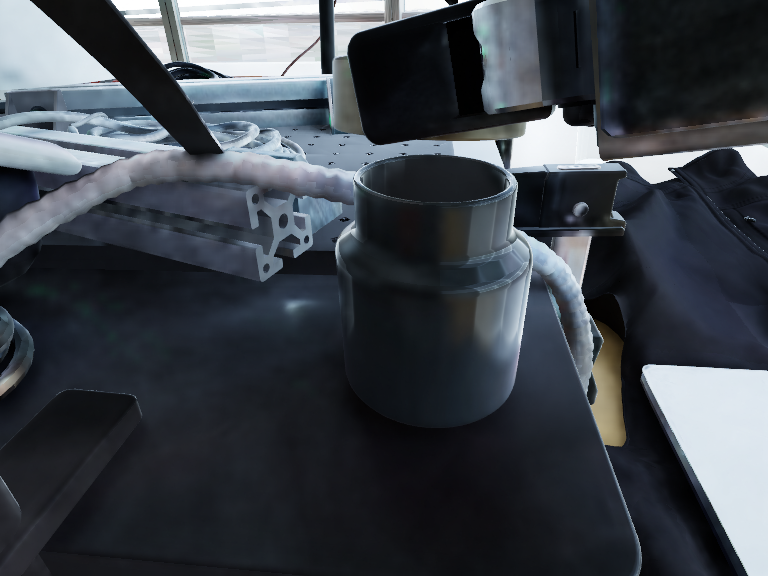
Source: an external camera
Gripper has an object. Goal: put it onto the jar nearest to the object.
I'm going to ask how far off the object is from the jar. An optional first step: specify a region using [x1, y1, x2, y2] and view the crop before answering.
[330, 60, 660, 390]
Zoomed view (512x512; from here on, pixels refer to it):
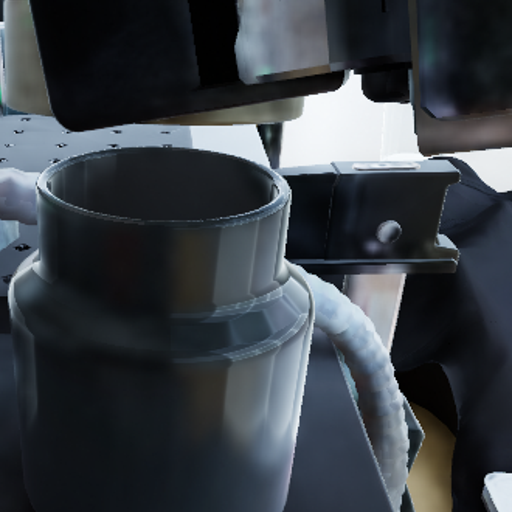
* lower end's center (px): (150, 109)
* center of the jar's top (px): (160, 177)
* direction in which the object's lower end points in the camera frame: [-0.02, 0.92, 0.39]
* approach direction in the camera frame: [0.02, 0.86, 0.51]
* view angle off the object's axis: 85°
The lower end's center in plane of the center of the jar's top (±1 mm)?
no
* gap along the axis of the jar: 13.3 mm
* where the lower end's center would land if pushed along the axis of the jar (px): (148, 187)
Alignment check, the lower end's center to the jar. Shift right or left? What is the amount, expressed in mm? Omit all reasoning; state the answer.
right, 2.0 mm
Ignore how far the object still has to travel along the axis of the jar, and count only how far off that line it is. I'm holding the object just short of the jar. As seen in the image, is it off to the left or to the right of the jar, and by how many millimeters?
To the left, 2.0 mm
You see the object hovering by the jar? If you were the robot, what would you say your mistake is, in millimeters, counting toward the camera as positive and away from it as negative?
+5.3 mm
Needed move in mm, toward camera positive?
-5.3 mm
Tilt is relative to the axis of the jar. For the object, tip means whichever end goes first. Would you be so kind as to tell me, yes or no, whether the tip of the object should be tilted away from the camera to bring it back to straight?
Yes
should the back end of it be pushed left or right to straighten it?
left
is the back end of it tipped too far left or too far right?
right
